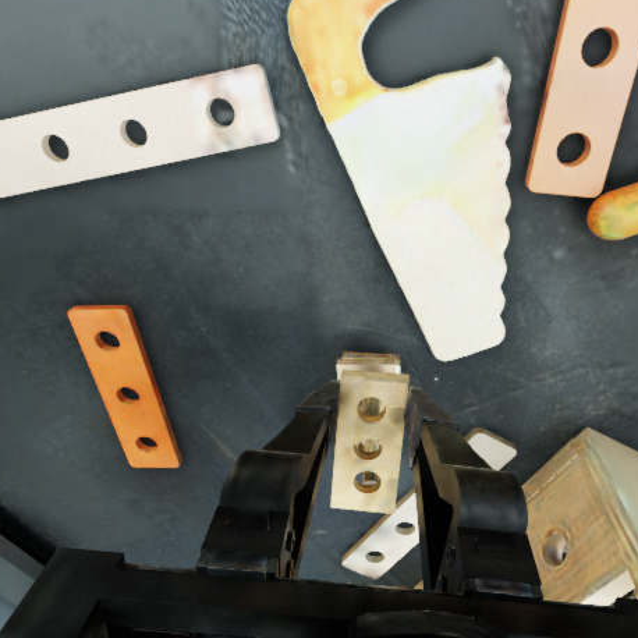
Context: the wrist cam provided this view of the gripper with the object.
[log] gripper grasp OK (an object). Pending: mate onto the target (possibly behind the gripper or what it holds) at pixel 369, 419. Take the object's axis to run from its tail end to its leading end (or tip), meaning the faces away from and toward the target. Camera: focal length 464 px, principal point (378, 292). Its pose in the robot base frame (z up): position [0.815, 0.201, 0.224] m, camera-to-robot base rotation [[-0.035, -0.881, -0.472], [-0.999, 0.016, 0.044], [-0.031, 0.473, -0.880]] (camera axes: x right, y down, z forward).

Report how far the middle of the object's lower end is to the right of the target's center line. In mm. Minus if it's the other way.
+0.2
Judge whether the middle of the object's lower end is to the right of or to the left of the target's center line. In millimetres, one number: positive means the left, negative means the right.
-0.2
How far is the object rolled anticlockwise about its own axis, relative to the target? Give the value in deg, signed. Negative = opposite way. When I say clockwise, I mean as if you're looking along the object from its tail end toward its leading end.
-5.9
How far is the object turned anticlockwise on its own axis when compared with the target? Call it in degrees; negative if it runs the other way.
-5.9
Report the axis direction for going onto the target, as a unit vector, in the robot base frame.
[0.00, 0.00, -1.00]
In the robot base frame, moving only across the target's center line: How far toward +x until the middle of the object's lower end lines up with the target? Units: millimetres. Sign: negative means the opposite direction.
-14.0
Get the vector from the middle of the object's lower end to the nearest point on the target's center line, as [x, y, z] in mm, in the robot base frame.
[-14.0, 1.6, 0.0]
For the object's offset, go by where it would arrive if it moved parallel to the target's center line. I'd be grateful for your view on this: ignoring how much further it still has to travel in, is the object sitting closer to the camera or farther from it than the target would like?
closer
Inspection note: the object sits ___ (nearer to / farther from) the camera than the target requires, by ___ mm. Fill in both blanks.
Nearer to, 14.1 mm
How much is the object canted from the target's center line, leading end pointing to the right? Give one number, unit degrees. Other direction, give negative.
-0.1
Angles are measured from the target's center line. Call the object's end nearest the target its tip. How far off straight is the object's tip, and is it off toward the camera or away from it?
8.5°, away from the camera
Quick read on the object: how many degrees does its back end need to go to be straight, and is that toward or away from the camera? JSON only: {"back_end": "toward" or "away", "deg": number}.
{"back_end": "away", "deg": 8.5}
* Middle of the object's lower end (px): (367, 441)
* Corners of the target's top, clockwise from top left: (335, 364), (396, 364), (398, 466), (345, 466)
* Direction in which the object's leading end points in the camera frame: [0.02, -0.34, 0.94]
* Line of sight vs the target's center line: 43.6°
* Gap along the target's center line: 28.7 mm
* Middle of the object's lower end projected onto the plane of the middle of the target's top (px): (370, 398)
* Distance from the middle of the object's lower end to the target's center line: 14.1 mm
